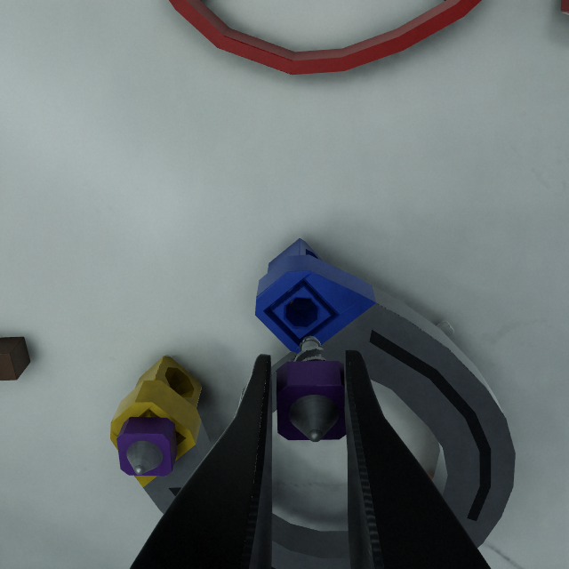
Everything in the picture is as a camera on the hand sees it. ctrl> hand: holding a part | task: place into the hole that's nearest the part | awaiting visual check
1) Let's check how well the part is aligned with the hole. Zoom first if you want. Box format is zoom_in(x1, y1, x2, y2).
zoom_in(250, 230, 440, 420)
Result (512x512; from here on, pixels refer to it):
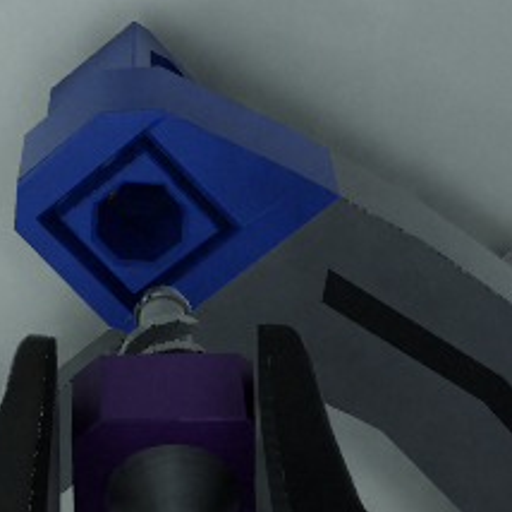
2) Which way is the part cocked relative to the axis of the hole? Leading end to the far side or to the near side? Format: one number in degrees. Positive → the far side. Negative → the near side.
-7
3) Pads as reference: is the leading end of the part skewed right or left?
left
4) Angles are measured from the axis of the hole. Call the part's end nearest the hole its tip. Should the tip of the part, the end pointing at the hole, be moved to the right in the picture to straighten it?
Yes
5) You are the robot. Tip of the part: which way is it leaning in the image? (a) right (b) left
b
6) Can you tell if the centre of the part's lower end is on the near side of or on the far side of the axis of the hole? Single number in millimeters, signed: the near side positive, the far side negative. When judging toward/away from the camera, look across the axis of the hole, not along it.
2.7
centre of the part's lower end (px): (161, 301)
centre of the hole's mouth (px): (140, 224)
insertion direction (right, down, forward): [0.03, -0.41, 0.91]
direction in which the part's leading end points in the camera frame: [0.00, -0.52, 0.85]
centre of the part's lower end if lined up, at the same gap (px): (139, 320)
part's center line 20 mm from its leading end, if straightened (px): (162, 389)
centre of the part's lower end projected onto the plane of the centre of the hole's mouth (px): (159, 207)
